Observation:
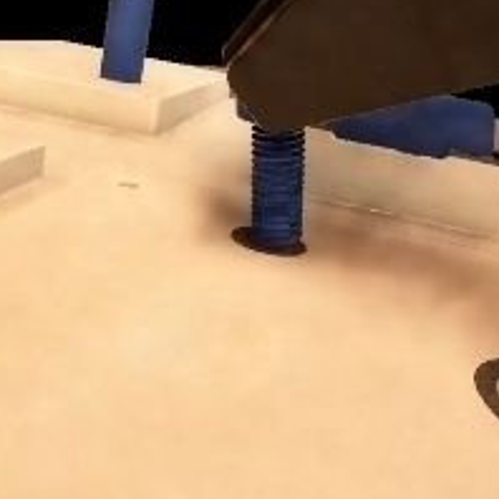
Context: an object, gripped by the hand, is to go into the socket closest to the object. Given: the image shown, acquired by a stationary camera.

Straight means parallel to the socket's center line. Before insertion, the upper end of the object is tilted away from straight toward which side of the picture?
Left
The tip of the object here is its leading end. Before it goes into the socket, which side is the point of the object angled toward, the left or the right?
It's angled toward the right.
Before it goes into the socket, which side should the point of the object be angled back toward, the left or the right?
It should be angled back toward the left.
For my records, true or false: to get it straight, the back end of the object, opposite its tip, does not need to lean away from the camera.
False
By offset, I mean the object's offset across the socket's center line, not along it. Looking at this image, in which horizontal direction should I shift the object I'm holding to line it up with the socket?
To the left.
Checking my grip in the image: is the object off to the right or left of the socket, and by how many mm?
Right, 1 mm
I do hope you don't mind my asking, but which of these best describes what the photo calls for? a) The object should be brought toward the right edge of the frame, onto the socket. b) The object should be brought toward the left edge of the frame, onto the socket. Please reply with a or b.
b
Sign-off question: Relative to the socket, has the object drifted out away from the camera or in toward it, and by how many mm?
In toward the camera, 3 mm
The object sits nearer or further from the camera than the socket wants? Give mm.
Nearer, 3 mm.
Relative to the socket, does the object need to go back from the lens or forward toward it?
Back from the lens, 3 mm.
